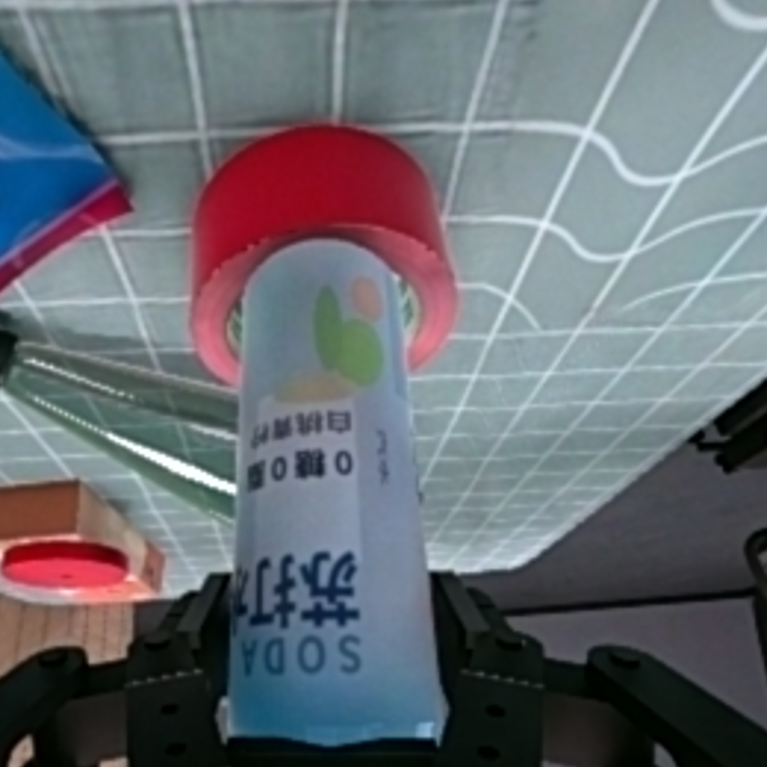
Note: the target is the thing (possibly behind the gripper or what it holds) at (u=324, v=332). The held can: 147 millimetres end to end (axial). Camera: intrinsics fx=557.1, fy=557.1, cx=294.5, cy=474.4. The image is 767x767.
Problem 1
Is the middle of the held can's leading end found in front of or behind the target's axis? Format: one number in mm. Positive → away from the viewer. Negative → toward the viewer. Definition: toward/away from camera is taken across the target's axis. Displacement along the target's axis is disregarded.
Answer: -28.6
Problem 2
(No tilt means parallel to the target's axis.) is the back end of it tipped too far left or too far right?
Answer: left
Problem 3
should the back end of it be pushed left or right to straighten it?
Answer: right
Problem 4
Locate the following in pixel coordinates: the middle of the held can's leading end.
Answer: (320, 287)
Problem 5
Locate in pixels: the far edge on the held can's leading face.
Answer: (325, 328)
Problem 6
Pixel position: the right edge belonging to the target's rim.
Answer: (421, 320)
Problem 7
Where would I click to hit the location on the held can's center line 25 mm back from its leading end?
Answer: (322, 349)
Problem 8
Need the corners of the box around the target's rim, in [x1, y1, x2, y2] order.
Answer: [227, 259, 420, 386]
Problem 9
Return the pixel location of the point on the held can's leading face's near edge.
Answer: (315, 236)
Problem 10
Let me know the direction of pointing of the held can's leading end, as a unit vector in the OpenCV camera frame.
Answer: [-0.01, -0.92, 0.38]
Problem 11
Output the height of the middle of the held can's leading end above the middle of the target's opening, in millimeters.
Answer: 3.6
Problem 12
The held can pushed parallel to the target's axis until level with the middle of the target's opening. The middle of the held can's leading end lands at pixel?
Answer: (319, 279)
